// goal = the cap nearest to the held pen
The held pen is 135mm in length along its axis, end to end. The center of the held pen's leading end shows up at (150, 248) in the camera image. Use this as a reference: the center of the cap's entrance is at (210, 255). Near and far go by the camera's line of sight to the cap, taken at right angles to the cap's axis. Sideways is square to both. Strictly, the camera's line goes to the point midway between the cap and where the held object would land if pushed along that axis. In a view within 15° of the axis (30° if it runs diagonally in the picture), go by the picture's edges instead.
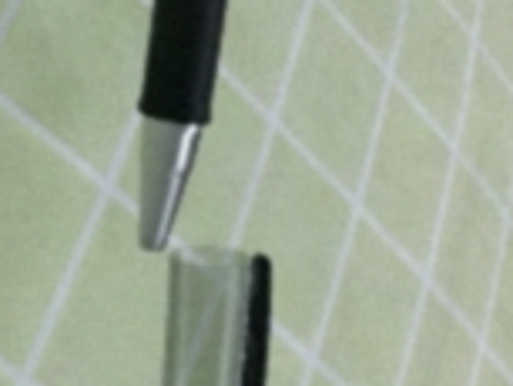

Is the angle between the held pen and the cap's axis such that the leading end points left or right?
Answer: left

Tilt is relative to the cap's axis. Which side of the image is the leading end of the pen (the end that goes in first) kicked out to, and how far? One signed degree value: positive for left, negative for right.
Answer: 8°
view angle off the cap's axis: 76°
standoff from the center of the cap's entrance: 0.7 mm
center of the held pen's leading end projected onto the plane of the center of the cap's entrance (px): (150, 254)
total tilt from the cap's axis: 9°
